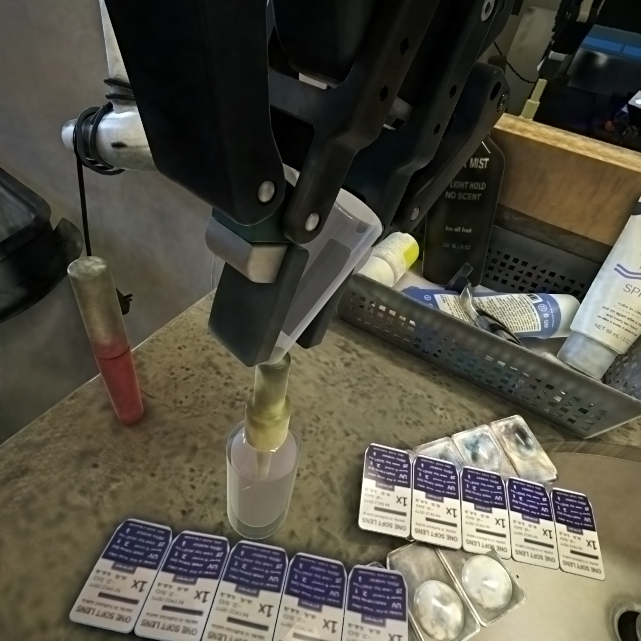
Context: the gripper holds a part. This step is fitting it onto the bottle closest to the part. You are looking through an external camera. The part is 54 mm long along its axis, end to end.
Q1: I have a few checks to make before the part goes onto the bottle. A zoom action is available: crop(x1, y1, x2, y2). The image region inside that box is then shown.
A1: crop(170, 290, 320, 440)
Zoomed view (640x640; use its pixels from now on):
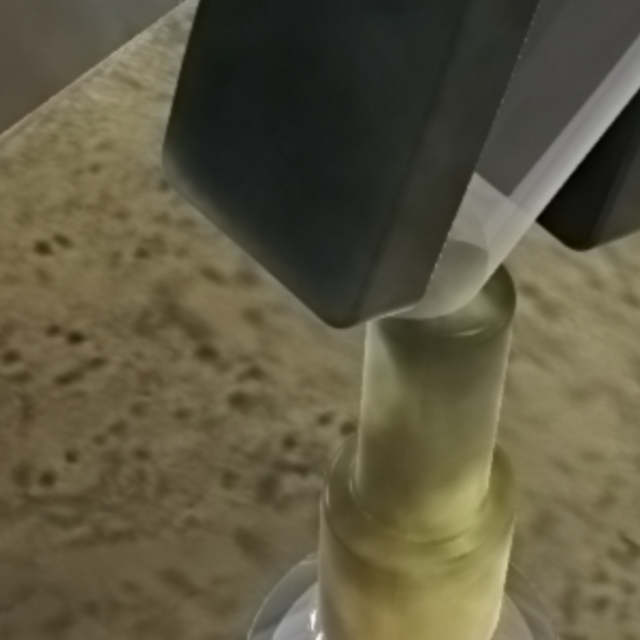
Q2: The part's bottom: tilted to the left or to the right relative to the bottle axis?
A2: Left
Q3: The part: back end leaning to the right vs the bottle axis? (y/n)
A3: Yes
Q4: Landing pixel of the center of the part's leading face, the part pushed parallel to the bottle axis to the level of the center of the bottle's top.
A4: [365, 290]
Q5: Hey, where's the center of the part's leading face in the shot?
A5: [368, 210]
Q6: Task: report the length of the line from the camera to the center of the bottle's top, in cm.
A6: 14.6 cm
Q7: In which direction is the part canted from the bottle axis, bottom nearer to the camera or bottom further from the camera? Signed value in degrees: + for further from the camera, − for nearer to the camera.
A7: -5.0
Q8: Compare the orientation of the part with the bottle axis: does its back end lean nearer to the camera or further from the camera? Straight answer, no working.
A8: Further
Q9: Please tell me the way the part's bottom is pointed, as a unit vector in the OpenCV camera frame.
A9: [-0.54, 0.68, 0.50]
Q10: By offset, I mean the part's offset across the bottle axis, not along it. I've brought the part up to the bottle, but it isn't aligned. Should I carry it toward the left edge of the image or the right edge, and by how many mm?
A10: The right edge, 6.3 mm
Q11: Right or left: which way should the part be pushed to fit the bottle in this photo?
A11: It should be pushed to the right.
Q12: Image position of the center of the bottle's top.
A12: [444, 286]
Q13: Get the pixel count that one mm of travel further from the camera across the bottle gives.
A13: 9.3
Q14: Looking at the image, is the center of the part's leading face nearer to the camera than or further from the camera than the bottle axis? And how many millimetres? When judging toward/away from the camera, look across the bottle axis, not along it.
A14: Nearer, 0.8 mm
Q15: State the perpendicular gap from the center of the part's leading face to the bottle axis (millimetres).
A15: 6.4 mm
